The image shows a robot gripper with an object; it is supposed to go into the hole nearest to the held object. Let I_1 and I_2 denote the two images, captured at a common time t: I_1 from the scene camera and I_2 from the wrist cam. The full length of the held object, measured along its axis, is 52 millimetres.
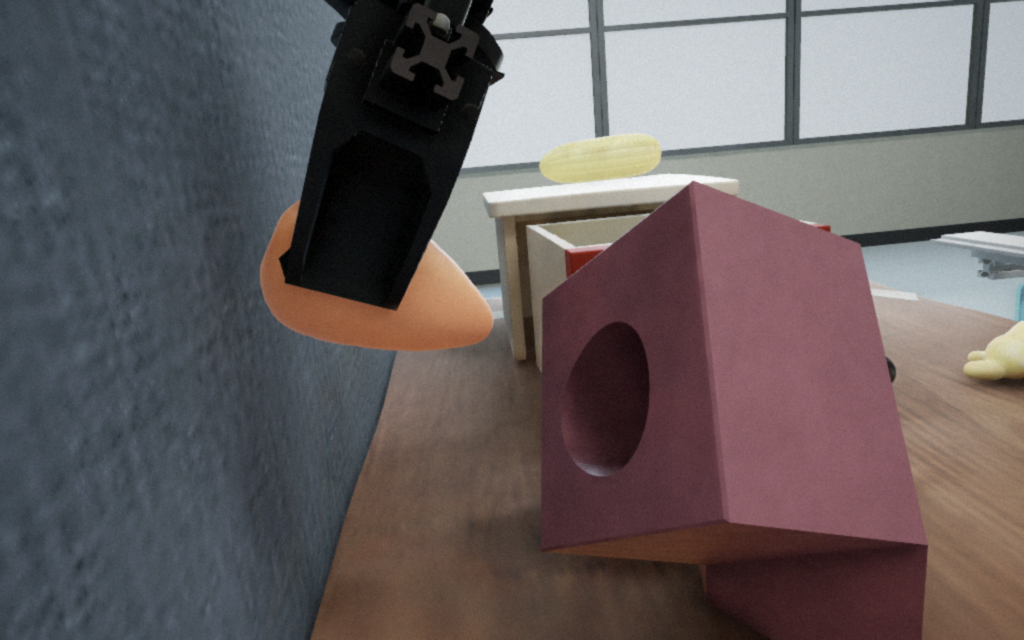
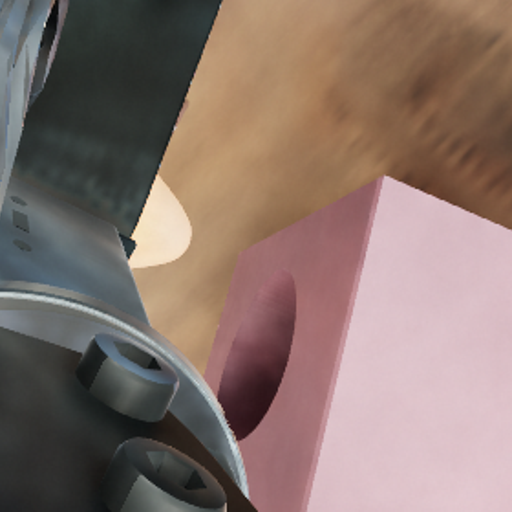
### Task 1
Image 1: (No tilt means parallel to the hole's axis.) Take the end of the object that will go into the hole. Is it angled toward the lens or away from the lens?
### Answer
Toward the lens

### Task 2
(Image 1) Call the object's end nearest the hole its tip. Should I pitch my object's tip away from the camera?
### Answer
Yes.

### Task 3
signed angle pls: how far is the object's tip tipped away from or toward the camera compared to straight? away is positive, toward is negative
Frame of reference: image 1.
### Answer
-2°

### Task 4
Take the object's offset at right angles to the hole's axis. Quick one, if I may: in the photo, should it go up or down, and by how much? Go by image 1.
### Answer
Down, 10.6 mm

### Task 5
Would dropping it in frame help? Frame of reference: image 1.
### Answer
Yes

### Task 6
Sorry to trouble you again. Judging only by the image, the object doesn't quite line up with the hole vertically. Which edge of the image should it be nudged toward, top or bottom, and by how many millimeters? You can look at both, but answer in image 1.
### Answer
Bottom, 10.6 mm

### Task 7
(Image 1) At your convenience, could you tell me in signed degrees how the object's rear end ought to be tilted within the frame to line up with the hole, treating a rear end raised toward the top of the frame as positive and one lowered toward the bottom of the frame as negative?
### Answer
-8°

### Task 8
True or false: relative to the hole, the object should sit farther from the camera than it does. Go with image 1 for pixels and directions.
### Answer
False

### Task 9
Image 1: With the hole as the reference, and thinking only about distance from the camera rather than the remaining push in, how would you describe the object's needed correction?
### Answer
Closer to the camera
